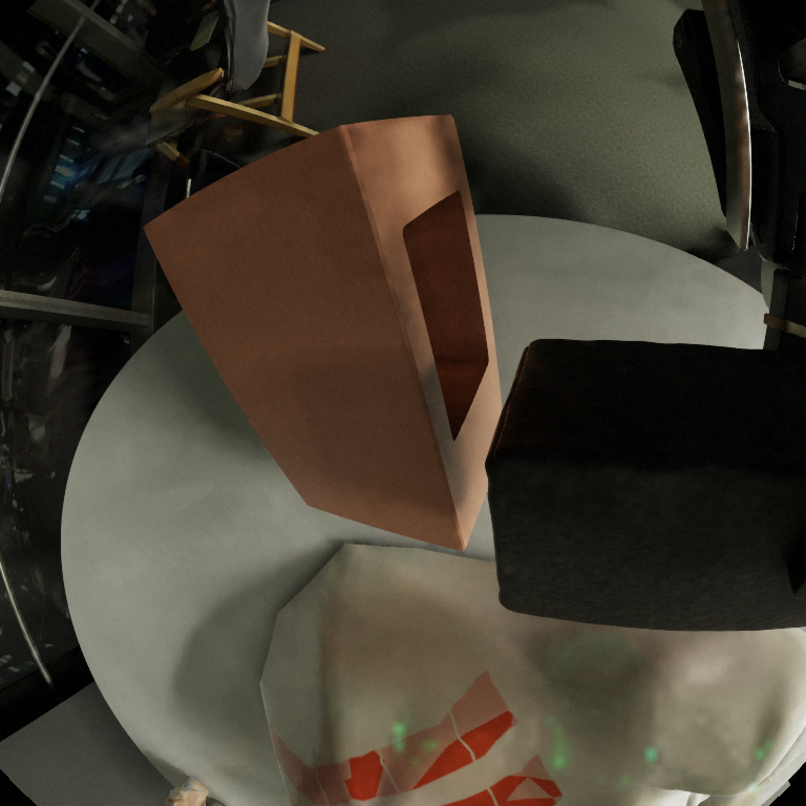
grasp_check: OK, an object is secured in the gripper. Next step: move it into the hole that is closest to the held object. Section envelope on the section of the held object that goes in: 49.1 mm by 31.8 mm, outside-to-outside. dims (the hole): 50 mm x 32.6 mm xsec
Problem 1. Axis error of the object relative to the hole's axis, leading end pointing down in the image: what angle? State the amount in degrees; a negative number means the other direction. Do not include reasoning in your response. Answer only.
3
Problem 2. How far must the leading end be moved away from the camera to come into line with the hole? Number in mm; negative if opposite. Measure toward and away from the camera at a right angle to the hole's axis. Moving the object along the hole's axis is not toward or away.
6.1
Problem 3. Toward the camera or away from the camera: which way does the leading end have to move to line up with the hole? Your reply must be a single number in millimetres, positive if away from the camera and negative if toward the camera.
6.1
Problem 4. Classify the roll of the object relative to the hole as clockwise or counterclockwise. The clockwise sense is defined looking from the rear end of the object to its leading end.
clockwise
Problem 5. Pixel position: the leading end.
(512, 486)
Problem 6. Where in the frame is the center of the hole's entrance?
(458, 313)
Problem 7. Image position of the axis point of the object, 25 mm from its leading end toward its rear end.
(639, 498)
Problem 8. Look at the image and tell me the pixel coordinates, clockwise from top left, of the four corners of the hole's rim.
(400, 227), (459, 188), (489, 362), (453, 444)
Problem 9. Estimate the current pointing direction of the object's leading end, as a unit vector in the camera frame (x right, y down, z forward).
[-0.88, -0.05, 0.47]
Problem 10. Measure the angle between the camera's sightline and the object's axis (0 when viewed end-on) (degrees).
80
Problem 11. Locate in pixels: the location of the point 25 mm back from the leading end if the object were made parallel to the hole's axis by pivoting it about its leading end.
(638, 504)
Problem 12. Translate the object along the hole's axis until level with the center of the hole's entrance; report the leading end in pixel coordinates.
(434, 472)
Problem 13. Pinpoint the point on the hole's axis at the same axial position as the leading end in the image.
(533, 315)
